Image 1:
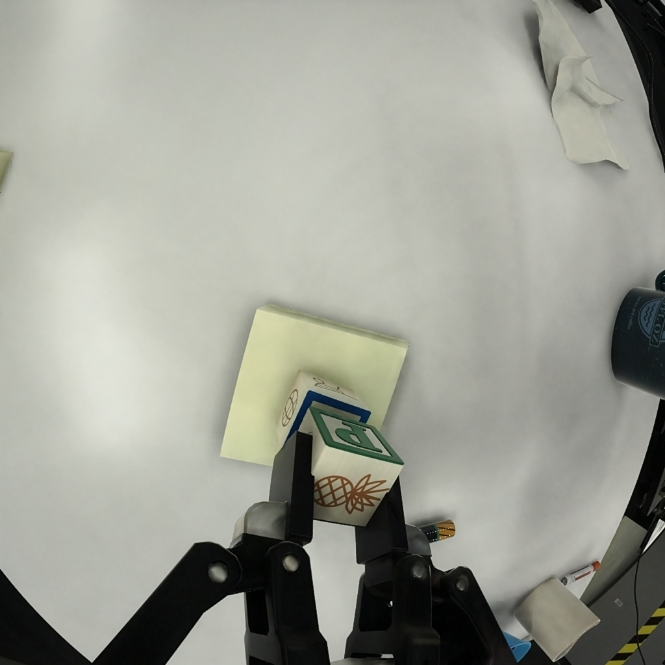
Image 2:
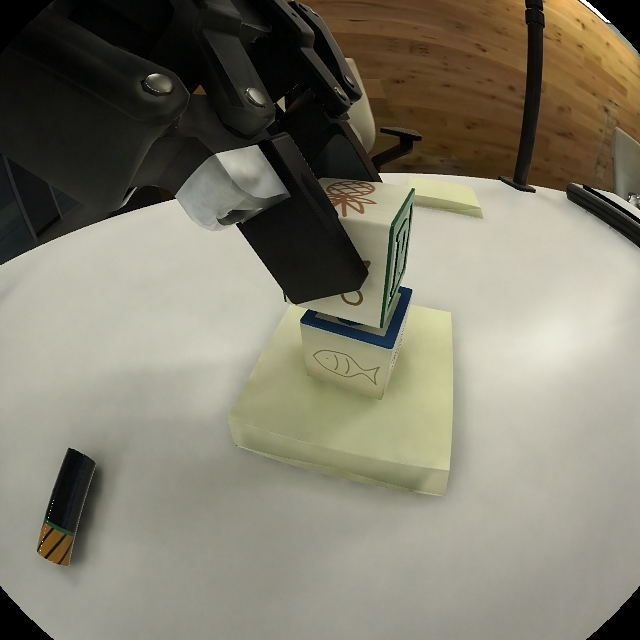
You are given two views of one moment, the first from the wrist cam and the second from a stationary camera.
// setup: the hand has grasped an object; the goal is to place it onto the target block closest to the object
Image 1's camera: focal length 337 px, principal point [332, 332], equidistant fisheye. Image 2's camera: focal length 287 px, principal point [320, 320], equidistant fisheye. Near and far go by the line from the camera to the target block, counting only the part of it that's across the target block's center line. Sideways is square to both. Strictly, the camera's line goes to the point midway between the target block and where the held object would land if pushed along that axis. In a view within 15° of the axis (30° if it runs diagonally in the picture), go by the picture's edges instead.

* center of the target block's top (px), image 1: [326, 432]
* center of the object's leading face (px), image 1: [328, 447]
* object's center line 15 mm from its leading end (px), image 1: [337, 467]
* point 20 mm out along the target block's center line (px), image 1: [338, 457]
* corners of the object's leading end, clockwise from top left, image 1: [309, 405], [375, 426], [344, 483], [280, 467]
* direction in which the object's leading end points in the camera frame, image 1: [-0.24, -0.19, 0.95]
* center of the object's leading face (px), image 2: [349, 286]
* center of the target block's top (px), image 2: [360, 303]
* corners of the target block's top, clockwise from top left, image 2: [335, 270], [413, 288], [393, 348], [298, 321]
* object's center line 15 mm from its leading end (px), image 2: [349, 243]
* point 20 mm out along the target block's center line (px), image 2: [363, 249]
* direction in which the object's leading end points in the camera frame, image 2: [0.06, 0.72, 0.69]
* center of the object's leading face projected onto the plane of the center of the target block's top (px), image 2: [349, 302]
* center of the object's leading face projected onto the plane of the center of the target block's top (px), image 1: [324, 440]
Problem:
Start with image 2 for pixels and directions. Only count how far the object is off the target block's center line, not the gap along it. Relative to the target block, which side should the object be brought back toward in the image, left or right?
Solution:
Right
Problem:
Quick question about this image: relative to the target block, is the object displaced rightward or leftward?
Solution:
It's displaced leftward.
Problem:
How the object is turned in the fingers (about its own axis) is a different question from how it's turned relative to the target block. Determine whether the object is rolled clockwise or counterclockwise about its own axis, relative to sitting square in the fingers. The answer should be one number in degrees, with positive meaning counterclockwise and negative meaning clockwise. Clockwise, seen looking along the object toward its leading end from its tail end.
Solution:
0
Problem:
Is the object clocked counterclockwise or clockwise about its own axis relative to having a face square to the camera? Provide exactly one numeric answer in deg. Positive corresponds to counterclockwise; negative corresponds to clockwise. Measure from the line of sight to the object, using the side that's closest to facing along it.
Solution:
-20
